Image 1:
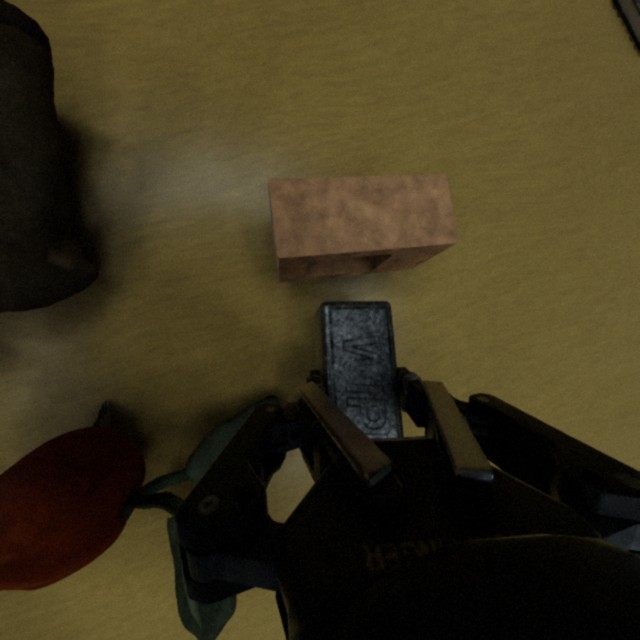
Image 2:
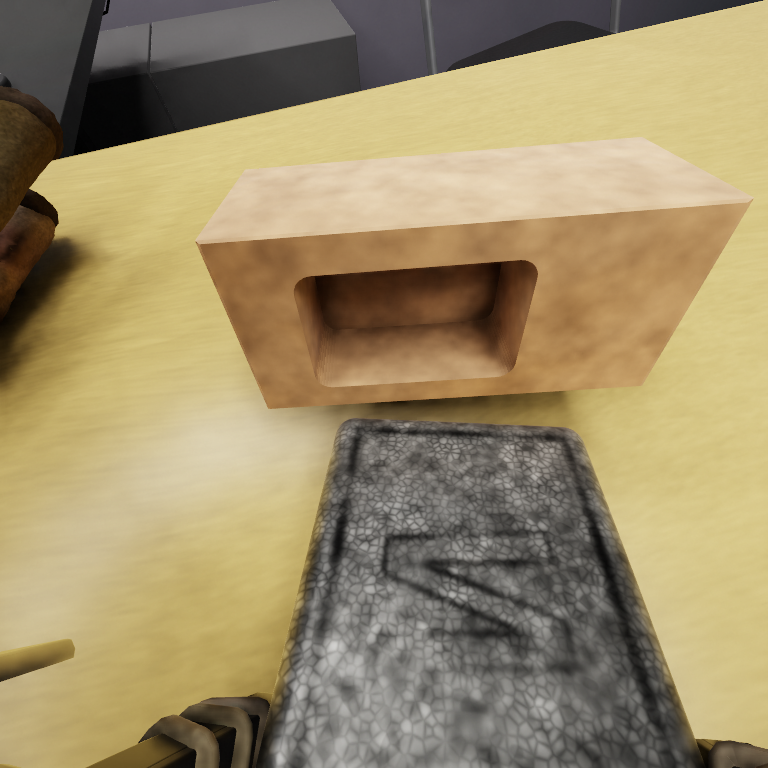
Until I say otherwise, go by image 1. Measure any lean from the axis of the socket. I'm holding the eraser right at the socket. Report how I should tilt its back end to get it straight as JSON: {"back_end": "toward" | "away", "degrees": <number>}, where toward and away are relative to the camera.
{"back_end": "away", "degrees": 5.5}
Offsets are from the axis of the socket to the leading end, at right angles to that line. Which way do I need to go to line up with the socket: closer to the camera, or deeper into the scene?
Closer to the camera.
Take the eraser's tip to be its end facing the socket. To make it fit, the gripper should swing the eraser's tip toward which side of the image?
Left
